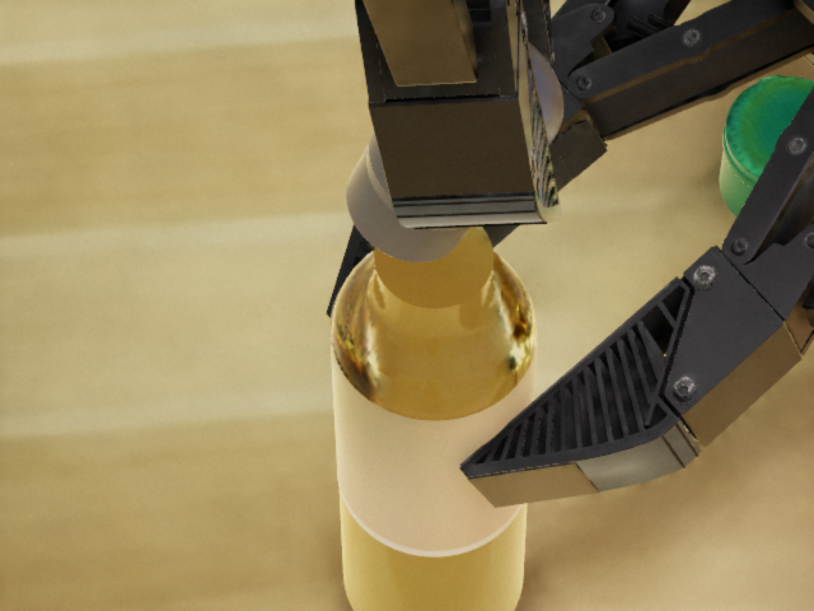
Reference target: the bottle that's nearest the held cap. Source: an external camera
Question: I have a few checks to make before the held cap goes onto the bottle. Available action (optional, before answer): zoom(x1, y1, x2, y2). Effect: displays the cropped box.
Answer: zoom(320, 60, 630, 370)
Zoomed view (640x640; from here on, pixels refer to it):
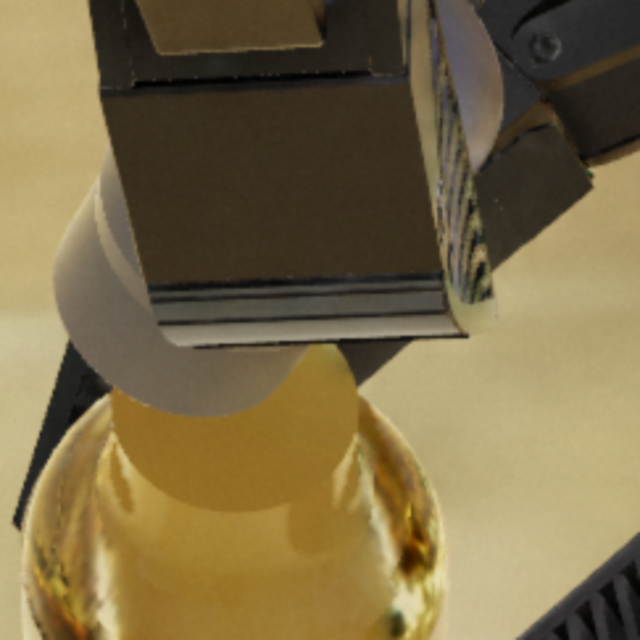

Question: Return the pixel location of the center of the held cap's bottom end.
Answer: [175, 304]

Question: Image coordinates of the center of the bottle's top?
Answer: [234, 405]

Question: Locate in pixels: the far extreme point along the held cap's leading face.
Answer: [175, 194]

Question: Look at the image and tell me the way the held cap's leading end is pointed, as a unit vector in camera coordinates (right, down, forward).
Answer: [-0.37, 0.50, 0.78]

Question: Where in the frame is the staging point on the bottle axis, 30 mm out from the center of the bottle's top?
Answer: [236, 240]

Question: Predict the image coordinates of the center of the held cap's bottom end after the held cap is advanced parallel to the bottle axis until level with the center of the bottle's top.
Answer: [176, 357]

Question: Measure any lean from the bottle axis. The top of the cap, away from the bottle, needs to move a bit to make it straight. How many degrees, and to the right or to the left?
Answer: 22° to the left

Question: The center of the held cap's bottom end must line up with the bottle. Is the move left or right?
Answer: Right

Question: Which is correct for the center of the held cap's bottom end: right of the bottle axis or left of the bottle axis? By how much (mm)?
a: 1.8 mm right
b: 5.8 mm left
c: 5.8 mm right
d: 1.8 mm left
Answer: b

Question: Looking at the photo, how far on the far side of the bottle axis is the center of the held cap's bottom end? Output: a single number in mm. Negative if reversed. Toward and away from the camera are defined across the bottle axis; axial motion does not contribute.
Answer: 5.6

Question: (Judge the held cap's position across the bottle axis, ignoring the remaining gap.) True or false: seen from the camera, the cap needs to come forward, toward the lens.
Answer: True

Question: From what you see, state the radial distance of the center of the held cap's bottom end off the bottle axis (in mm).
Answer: 8.1 mm
